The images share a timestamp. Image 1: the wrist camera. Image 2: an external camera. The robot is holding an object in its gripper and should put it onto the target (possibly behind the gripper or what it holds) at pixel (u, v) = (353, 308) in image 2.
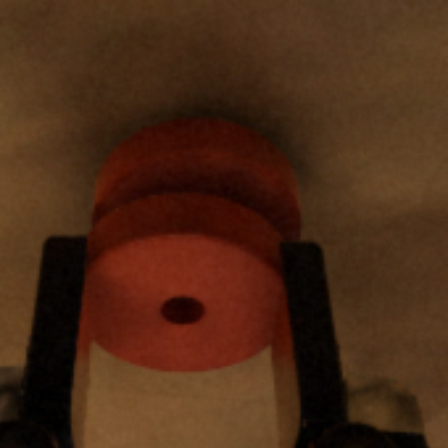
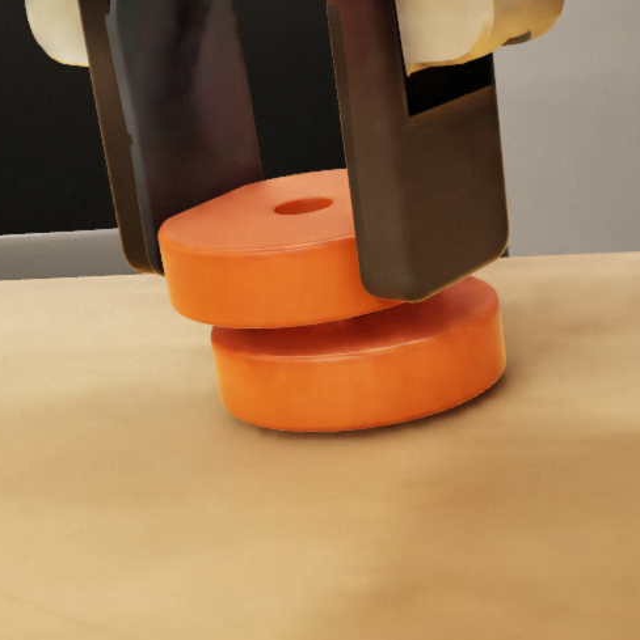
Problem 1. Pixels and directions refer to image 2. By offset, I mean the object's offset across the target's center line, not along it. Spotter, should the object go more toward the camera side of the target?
No
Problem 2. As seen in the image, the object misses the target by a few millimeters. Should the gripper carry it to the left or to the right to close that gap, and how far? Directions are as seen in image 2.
To the right, 4.1 mm
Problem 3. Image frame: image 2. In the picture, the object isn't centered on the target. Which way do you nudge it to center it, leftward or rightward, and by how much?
Rightward, 4.1 mm
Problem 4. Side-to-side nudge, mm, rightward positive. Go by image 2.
4.1 mm
